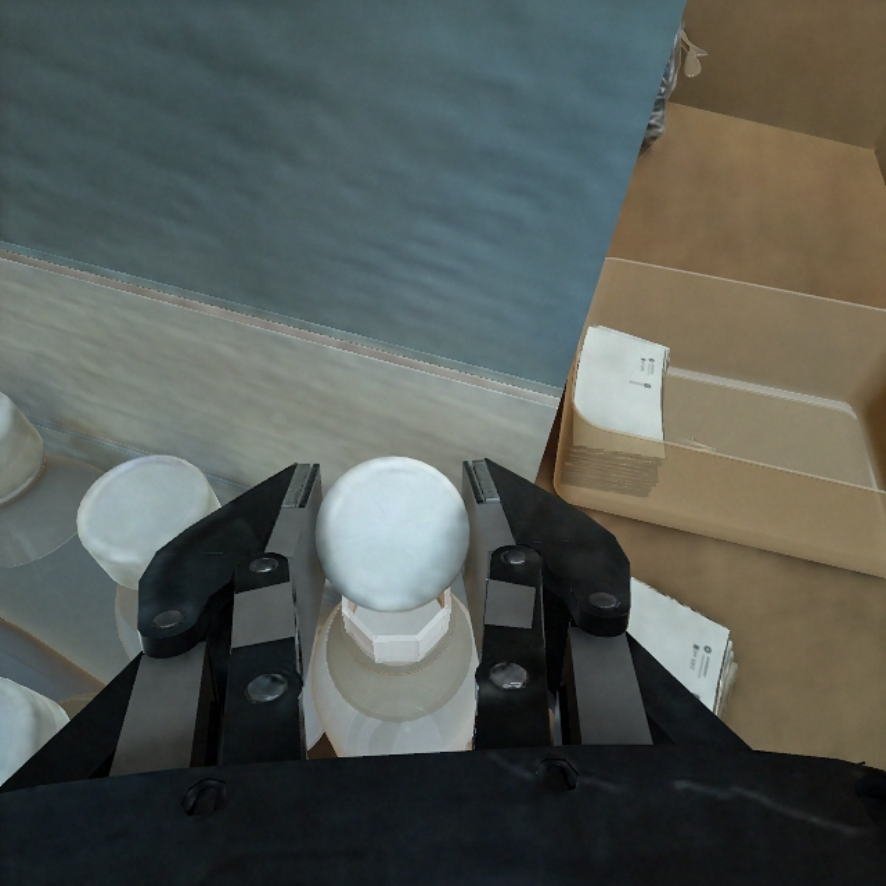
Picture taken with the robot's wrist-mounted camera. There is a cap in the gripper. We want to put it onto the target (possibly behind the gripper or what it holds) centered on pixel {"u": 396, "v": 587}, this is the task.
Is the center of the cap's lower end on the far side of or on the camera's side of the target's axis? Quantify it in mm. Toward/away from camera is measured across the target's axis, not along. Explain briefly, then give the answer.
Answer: Leading end at (393, 540), target at (396, 587)
Gap along the axis ≈ 9.8 mm
Pushed straight on, it lands at (394, 559)
Its miss has a component of 28.2 px away from the camera
Scale that way ≈ 3.89 px/mm
Offset = 28.2 / 3.89 = 7.2 mm
Final answer: Far side, 7.2 mm

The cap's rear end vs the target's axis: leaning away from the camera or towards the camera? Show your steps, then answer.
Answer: Leading end at (393, 540)
10 mm back along its center line: (393, 534)
If it were straight, that would be at (392, 517)
The difference has a component of 15.2 px towards the camera
At about 4.11 px/mm, that's 15.2 / 4.11 = 3.7 mm
Its rear end leans asin(3.7 / 10) = 22° that way, so its leading end points away from the camera
Final answer: Towards
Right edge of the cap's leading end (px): (463, 536)
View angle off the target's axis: 24°
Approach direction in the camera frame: [-0.05, 0.61, 0.79]
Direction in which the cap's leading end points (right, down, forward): [-0.08, 0.28, 0.96]
